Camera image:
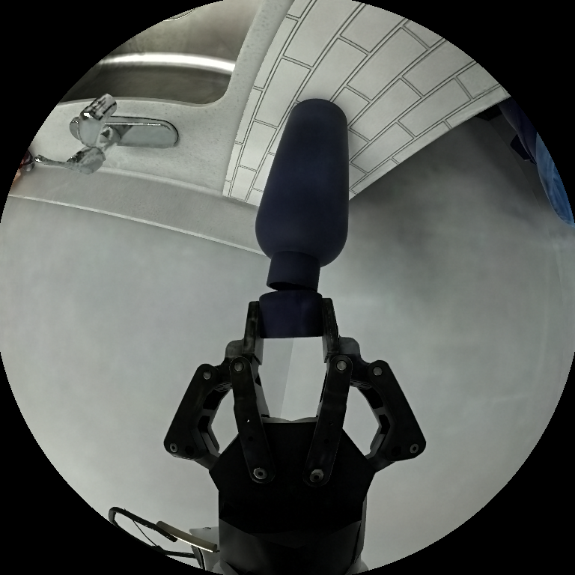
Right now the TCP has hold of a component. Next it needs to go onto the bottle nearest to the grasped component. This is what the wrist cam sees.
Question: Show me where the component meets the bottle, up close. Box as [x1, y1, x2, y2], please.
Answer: [240, 250, 340, 350]
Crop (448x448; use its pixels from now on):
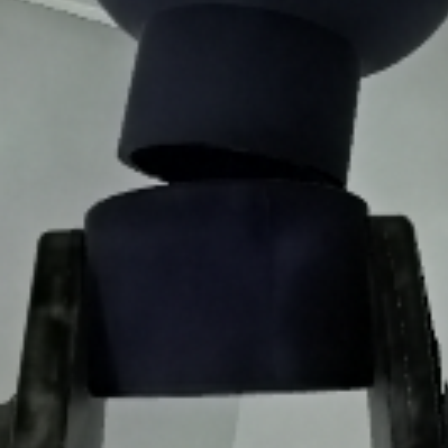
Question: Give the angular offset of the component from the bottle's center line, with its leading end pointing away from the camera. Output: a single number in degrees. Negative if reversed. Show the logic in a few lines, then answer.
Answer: If it were straight, the component would be seen about 80° from end-on
It's seen about 78° from end-on
Its tail end leans 80 - 78 = 2° towards the camera, so its leading end points away from the camera
Final answer: 2
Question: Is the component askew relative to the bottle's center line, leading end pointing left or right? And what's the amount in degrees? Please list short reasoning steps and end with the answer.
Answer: Leading end at (226, 211)
20 mm back along its center line: (230, 345)
If it were straight, that would be at (204, 343)
The difference has a component of 26.0 px right
At about 6.84 px/mm, that's 26.0 / 6.84 = 3.8 mm
Its tail end leans asin(3.8 / 20) = 11° that way, so its leading end points left
Final answer: Left, 11°
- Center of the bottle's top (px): (230, 175)
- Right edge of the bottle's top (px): (345, 193)
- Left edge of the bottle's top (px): (115, 156)
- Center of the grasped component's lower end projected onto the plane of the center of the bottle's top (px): (233, 167)
